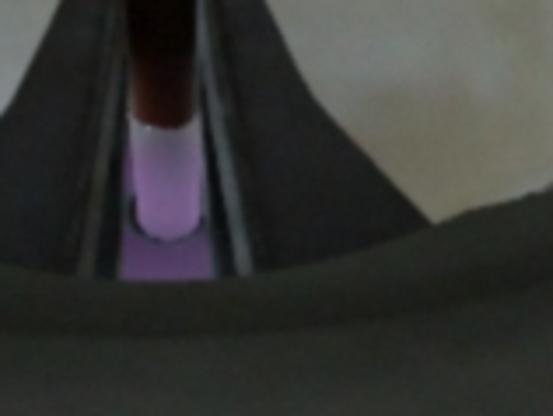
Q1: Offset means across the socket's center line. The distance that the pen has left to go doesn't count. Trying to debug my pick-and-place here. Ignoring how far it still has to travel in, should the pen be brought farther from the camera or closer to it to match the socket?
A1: Farther
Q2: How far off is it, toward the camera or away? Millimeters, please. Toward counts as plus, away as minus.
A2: +2.0 mm
